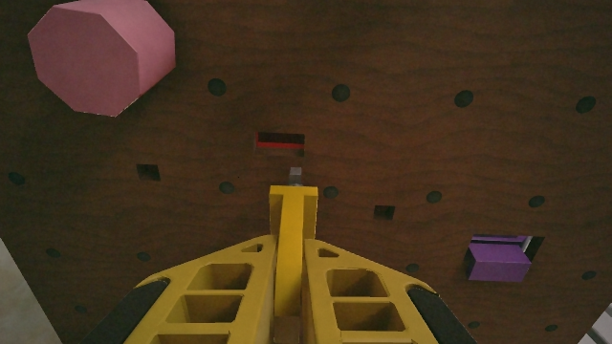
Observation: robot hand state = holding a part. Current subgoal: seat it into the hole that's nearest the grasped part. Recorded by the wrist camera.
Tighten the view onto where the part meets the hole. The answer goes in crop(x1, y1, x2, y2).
crop(150, 54, 440, 344)
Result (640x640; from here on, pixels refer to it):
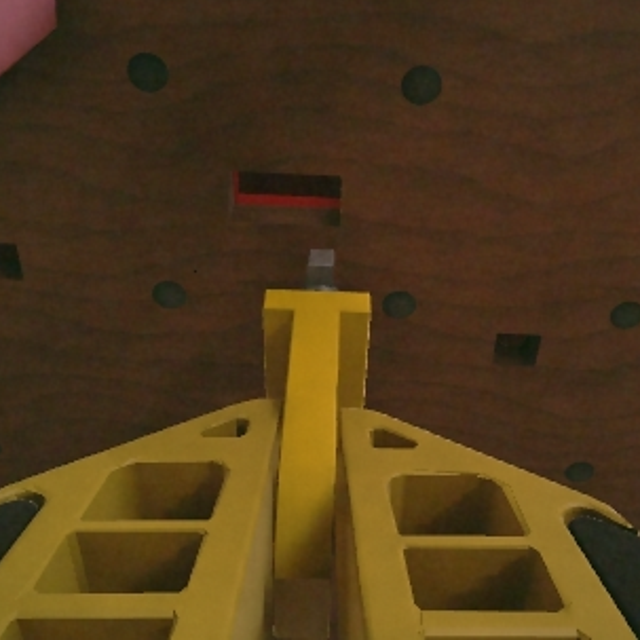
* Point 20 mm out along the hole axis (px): x=273, y=268
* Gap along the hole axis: 0.0093 m
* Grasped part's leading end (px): x=320, y=289

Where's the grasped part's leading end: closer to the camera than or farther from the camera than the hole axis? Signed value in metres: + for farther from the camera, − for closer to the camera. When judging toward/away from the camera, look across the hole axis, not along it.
0.0102

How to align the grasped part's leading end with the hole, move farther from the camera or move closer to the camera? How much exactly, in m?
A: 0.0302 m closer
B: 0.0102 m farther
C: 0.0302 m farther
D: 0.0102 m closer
D

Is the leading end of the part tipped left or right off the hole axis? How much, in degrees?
1° left
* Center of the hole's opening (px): x=284, y=198
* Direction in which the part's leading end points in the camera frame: [0.01, -0.60, 0.80]
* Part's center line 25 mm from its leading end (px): x=313, y=408
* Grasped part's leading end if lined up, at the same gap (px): x=279, y=228

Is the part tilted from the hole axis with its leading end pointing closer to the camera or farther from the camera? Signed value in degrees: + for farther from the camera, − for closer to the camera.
-4

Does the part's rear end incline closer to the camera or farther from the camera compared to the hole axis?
Farther
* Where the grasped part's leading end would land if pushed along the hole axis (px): x=322, y=257
